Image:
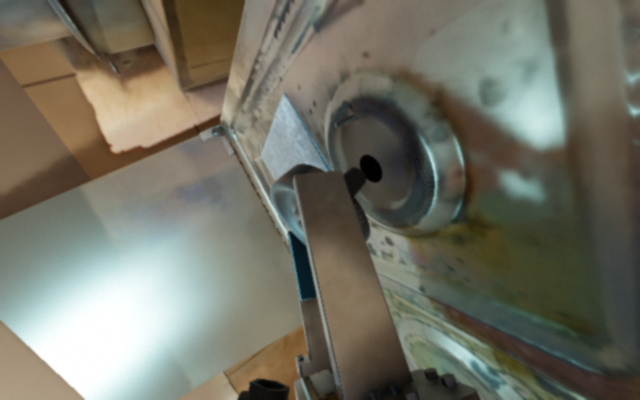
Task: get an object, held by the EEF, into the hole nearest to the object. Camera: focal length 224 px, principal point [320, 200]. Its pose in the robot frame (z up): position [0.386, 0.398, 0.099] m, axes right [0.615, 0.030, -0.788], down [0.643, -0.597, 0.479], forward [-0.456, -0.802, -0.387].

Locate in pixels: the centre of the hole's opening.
[370, 168]
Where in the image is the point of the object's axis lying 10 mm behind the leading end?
[349, 184]
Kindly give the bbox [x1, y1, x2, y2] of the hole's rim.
[359, 154, 382, 182]
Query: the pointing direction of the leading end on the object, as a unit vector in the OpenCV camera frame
[0.64, -0.62, 0.45]
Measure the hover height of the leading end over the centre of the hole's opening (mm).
10.3 mm
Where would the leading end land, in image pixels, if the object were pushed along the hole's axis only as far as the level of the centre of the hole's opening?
[368, 169]
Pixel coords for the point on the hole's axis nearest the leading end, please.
[359, 175]
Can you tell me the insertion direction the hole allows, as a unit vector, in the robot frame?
[0.00, 0.00, -1.00]
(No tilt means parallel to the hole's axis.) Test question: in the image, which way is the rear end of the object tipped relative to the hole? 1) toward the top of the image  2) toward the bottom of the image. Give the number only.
2
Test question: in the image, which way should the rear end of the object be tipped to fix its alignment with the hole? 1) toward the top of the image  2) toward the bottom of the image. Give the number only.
1
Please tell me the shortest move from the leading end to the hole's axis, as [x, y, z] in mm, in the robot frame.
[1.5, 1.6, 0.0]
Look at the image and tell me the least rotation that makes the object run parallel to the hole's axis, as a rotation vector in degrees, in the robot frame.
[-2, -12, 0]
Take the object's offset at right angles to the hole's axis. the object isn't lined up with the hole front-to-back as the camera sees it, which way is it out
back, away from the camera
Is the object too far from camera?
Yes
